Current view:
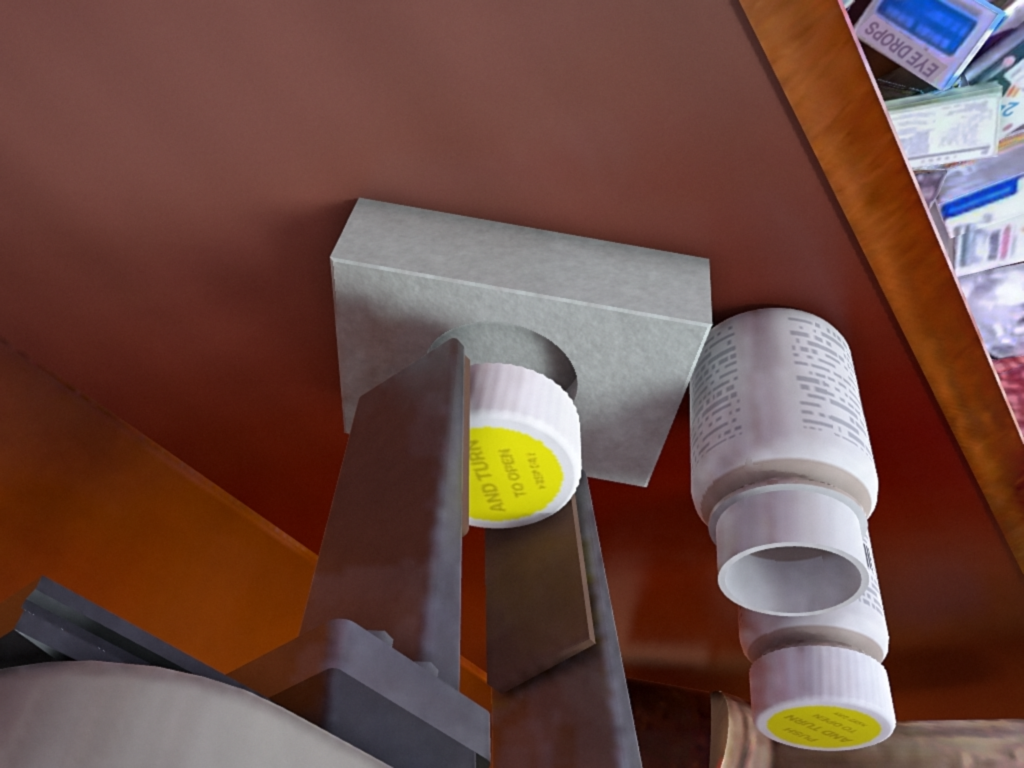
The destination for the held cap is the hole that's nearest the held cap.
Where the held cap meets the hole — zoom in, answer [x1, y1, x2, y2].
[300, 190, 680, 570]
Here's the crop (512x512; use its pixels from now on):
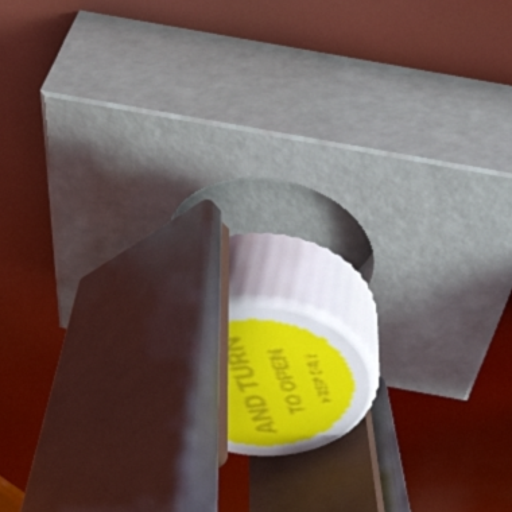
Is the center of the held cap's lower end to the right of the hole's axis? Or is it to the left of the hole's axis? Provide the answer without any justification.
Right
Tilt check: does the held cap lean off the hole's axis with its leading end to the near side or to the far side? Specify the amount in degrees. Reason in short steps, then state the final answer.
Leading end at [263, 318]
10 mm back along its center line: [260, 362]
If it were straight, that would be at [254, 365]
The difference has a component of 3.6 px to the near side
At about 3.79 px/mm, that's 3.6 / 3.79 = 0.9 mm
Its rear end leans asin(0.9 / 10) = 5° that way, so its leading end points to the far side
Final answer: Far side, 5°
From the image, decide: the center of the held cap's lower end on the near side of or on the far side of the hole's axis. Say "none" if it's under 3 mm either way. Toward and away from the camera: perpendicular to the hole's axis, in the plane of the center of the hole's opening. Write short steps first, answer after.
Leading end at [263, 318], hole at [269, 255]
Gap along the axis ≈ 25.0 mm
Pushed straight in, it lands at [285, 214]
Its miss has a component of 43.9 px to the near side
Scale that way ≈ 3.72 px/mm
Offset = 43.9 / 3.72 = 11.8 mm
Final answer: Near side
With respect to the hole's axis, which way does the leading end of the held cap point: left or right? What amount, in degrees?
Left, 5°
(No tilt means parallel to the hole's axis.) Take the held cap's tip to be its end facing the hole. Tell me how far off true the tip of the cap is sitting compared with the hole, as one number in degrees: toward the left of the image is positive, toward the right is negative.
5°
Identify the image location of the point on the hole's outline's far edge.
[256, 321]
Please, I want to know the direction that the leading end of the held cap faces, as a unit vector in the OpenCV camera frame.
[0.04, -0.67, 0.74]
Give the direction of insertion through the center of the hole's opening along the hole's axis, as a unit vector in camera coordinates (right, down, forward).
[0.14, -0.72, 0.68]
